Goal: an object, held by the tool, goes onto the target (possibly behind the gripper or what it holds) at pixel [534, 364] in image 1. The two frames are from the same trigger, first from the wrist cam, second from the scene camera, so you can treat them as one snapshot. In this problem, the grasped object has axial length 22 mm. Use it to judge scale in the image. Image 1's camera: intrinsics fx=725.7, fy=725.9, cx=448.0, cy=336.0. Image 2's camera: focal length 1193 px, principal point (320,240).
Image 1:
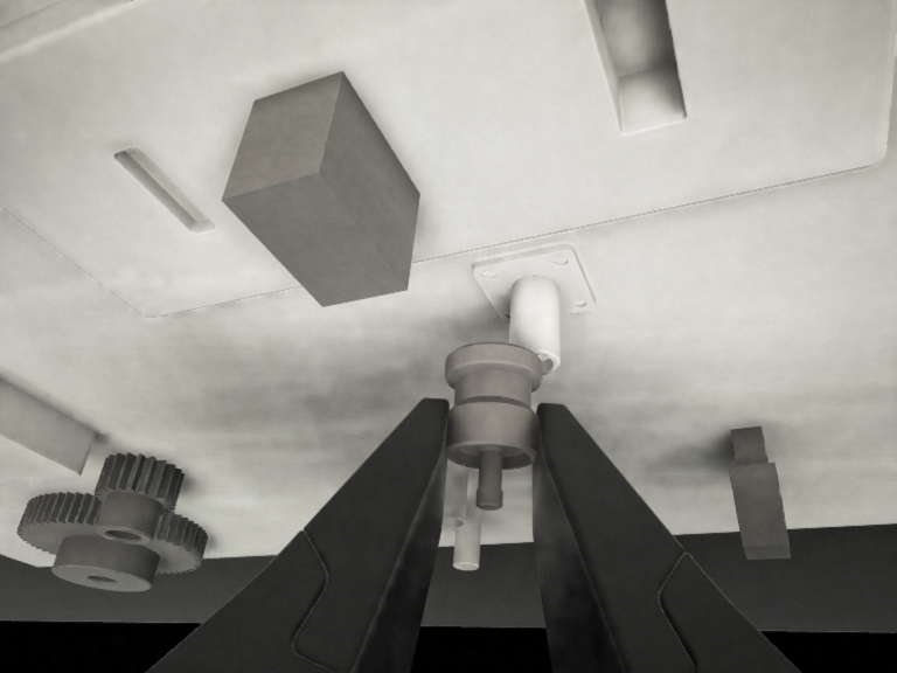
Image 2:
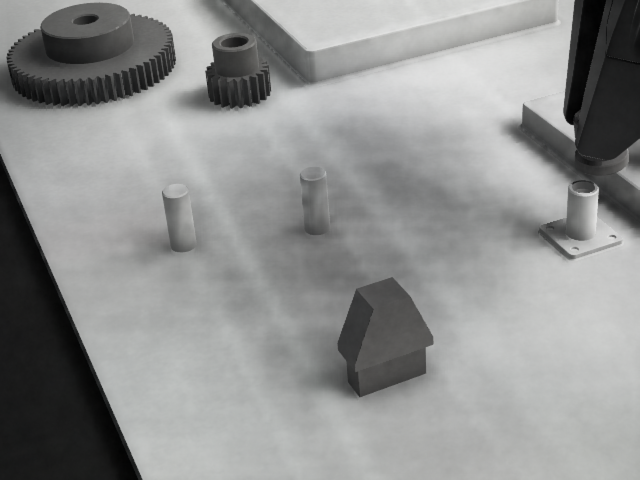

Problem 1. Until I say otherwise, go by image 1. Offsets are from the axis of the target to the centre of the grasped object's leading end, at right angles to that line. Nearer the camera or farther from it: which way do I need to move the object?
Farther from it.

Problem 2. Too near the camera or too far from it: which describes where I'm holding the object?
Too near the camera.

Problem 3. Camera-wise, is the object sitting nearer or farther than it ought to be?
nearer

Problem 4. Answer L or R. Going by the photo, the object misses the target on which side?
L

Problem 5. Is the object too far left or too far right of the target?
left

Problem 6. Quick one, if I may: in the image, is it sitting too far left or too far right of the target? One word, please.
left

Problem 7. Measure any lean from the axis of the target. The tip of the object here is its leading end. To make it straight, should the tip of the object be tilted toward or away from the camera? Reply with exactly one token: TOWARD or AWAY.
AWAY

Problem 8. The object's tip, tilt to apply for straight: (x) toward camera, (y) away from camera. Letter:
y

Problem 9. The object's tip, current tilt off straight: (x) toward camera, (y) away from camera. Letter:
x
